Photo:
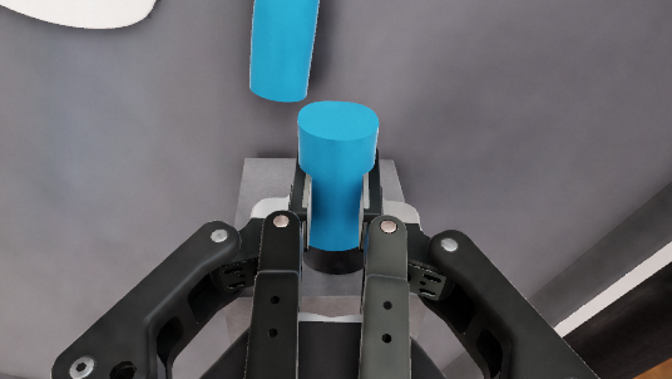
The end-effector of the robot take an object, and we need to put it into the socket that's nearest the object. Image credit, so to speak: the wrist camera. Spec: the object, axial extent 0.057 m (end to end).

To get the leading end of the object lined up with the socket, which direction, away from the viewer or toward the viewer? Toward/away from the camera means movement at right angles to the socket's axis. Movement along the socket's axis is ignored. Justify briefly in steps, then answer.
Leading end at (333, 229), socket at (335, 252)
Gap along the axis ≈ 11.6 mm
Pushed straight in, it lands at (332, 247)
Its miss has a component of 5.3 px away from the viewer
Scale that way ≈ 1.66 px/mm
Offset = 5.3 / 1.66 = 3.2 mm
So: toward

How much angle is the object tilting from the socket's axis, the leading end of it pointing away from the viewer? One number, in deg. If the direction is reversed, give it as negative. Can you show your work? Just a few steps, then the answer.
If it were straight, the object would be seen about 45° from end-on
It's seen about 41° from end-on
Its rear end leans 45 - 41 = 4° toward the viewer, so its leading end points away from the viewer
So: 4

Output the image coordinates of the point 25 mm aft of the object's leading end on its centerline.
(337, 187)

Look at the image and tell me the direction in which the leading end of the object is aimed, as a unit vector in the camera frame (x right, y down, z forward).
[-0.06, 0.72, 0.69]

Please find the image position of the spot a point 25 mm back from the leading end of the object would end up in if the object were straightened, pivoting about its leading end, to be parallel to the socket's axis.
(337, 185)
